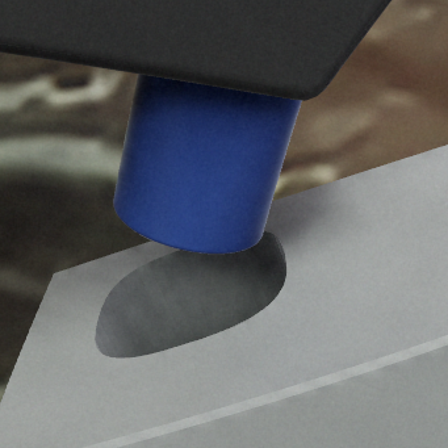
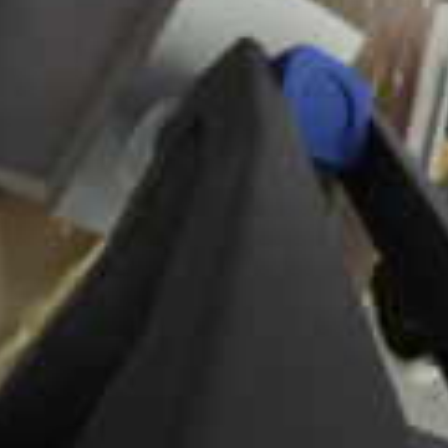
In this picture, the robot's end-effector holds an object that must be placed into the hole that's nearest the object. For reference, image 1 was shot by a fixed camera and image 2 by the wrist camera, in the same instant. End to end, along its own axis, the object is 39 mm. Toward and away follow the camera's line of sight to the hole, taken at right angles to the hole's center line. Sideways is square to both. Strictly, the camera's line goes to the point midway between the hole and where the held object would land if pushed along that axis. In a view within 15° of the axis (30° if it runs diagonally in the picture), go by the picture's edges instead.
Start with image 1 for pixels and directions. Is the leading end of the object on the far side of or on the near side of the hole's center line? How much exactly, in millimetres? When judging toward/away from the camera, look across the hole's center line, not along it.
0.7 mm to the far side

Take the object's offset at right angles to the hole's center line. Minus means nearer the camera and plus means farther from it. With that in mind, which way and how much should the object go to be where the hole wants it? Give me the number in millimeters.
-0.7 mm

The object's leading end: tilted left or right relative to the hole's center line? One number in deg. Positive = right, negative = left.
-31

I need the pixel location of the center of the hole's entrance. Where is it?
(189, 289)

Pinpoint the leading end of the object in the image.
(188, 217)

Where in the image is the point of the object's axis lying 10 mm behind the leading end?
(209, 126)

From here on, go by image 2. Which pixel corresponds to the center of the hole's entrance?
(182, 155)

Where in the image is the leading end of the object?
(192, 153)

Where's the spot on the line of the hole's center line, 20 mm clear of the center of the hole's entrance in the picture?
(208, 195)

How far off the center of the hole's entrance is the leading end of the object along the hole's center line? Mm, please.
7.2 mm

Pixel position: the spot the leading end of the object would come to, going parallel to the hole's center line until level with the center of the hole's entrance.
(183, 140)

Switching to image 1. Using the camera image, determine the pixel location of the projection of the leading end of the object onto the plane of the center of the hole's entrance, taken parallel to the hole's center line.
(212, 276)
